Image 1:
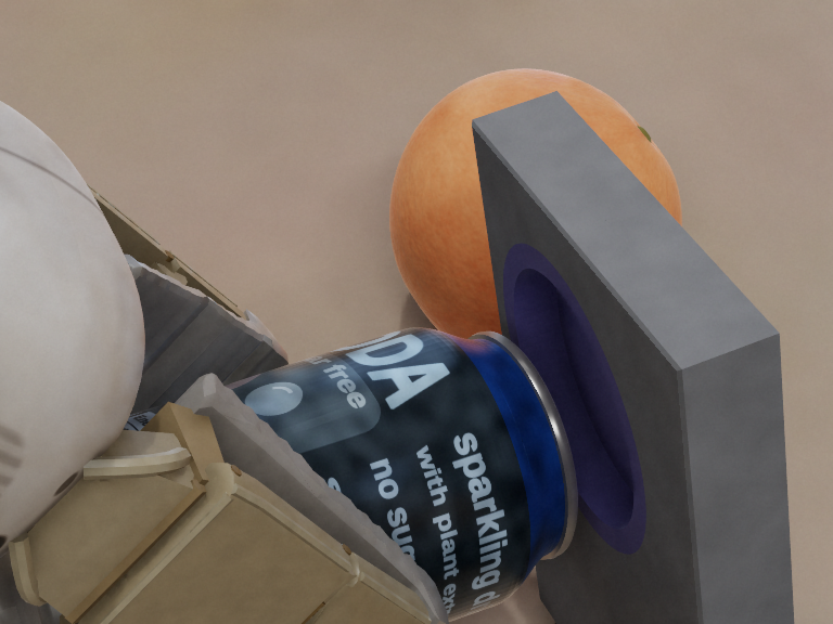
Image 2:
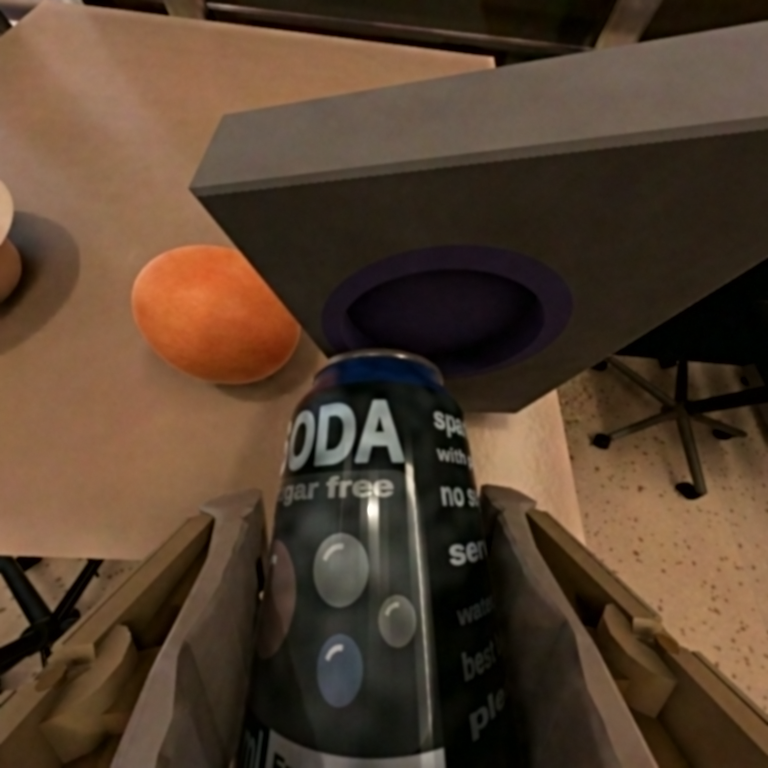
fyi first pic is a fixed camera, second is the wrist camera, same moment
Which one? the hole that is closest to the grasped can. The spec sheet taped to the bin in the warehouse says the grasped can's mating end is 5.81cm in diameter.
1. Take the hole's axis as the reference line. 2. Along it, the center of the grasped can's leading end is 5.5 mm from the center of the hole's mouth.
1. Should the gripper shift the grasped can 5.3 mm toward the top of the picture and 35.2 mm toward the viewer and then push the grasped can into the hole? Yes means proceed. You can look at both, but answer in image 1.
No. Swing the grasped can's rear end 2 degrees toward the bottom of the picture and 9 degrees away from the viewer, pivoting on its leading end. Then make that move, and push it straight in.
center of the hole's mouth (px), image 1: (571, 399)
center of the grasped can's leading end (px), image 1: (519, 443)
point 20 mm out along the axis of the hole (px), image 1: (487, 430)
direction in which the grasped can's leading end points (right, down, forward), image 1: [0.89, -0.27, 0.37]
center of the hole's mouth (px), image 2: (434, 340)
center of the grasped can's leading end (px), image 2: (378, 384)
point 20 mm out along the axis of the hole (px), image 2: (435, 401)
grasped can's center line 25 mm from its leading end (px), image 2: (378, 442)
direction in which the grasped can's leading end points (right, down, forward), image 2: [-0.01, -0.88, 0.47]
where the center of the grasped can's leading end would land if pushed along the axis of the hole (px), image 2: (378, 373)
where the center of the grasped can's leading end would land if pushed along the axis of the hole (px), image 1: (541, 435)
